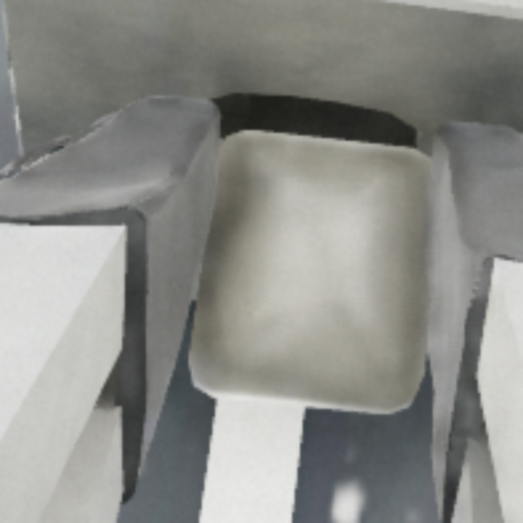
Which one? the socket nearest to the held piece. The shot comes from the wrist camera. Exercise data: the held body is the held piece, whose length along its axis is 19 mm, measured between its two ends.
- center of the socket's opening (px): (306, 129)
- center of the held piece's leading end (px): (328, 147)
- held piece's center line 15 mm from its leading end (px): (308, 341)
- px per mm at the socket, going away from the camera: 4.9
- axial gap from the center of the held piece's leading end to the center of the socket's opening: 1.4 mm
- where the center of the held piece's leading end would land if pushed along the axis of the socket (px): (330, 130)
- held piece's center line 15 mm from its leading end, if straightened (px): (306, 338)

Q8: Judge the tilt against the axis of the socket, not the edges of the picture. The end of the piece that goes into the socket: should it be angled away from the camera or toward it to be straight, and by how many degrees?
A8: Away from the camera, 3°

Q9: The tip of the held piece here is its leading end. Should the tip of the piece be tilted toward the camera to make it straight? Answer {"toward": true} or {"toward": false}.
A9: {"toward": false}

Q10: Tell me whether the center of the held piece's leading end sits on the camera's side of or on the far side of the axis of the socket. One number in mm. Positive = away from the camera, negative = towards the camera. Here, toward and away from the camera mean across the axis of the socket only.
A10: -0.3

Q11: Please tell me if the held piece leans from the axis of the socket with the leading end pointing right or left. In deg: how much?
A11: left, 1°
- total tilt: 3°
